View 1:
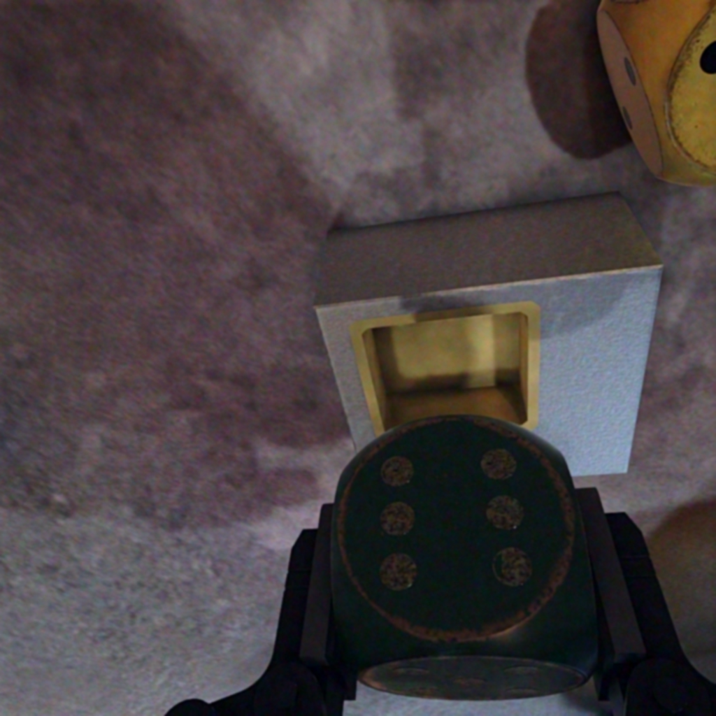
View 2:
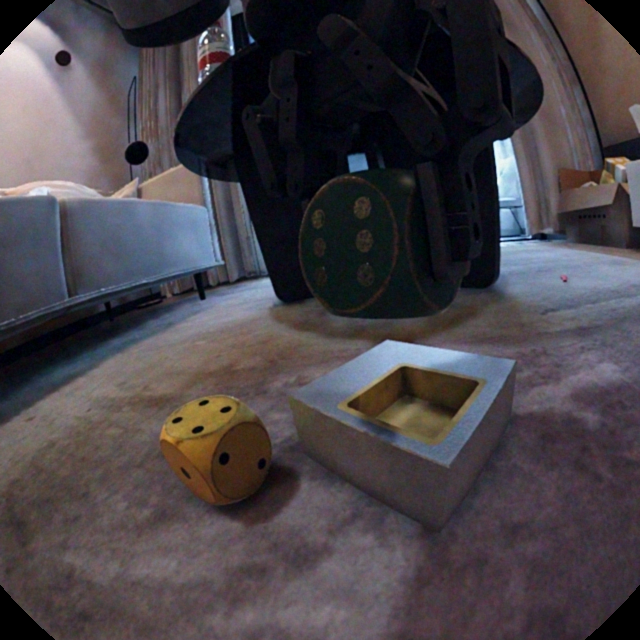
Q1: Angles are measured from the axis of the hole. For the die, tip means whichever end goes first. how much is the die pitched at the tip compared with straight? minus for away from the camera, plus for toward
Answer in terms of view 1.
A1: +10°
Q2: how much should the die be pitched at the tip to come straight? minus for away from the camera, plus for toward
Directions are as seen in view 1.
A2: -10°
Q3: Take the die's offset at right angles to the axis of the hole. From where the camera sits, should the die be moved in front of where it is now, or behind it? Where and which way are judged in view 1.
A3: behind
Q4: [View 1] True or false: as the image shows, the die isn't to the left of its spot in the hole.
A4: False
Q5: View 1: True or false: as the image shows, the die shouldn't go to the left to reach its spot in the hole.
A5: True
